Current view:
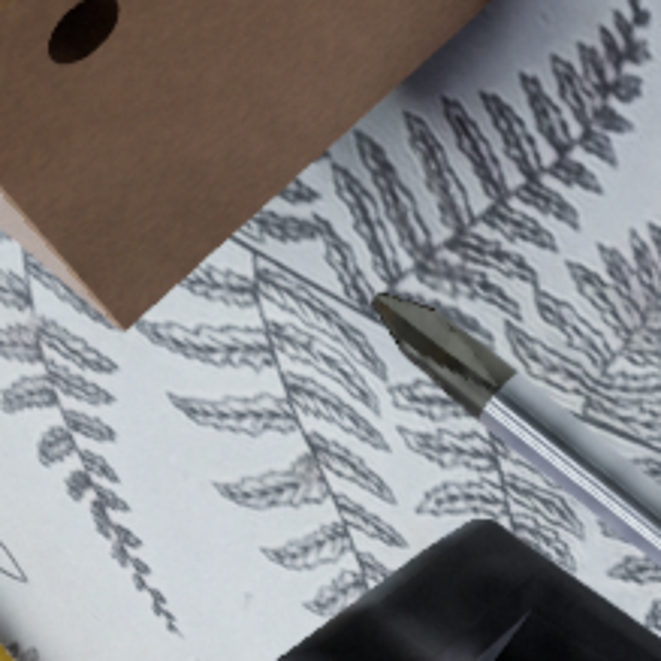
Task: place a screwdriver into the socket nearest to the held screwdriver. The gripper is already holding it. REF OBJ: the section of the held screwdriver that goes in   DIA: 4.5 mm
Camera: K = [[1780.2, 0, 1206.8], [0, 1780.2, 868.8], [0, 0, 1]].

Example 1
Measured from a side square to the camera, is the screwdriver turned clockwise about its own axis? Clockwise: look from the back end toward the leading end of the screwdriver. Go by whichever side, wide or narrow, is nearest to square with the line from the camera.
Yes
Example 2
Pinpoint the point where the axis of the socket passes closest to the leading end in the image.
x=377, y=292
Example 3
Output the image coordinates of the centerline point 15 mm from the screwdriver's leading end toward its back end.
x=562, y=447
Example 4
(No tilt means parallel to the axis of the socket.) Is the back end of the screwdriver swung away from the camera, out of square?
Yes
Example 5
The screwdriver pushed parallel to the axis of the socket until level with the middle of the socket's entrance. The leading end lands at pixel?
x=83, y=36
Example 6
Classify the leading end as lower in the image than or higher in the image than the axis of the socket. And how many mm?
0 mm
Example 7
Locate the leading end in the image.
x=375, y=297
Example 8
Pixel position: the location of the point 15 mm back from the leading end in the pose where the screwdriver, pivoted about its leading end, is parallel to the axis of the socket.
x=552, y=455
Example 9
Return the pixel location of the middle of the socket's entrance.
x=84, y=29
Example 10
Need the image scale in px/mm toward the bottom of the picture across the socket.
15.5
